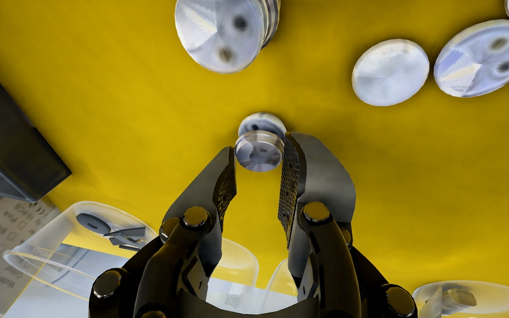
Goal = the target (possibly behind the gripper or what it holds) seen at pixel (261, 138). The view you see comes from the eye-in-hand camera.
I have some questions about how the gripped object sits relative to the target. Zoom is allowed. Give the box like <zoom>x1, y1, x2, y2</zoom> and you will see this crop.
<zoom>220, 100, 320, 200</zoom>
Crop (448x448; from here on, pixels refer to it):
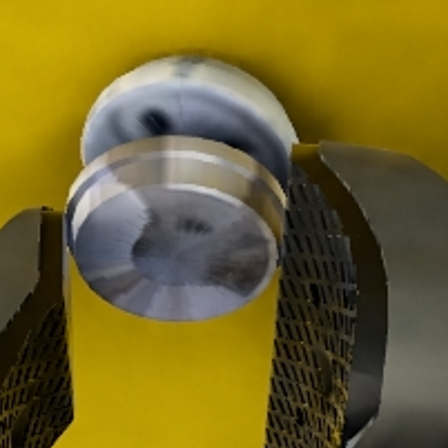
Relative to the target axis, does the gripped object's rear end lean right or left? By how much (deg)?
right, 10.5 degrees
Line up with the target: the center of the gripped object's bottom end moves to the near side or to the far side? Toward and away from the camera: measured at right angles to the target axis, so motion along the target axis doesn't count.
near side
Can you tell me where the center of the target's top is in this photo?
(186, 170)
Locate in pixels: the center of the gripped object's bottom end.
(177, 216)
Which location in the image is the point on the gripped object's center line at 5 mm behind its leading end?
(175, 247)
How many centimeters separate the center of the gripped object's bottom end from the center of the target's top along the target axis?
0.4 cm
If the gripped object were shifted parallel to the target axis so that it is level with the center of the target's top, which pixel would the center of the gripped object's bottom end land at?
(184, 195)
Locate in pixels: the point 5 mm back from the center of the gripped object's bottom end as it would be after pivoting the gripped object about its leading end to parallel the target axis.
(167, 245)
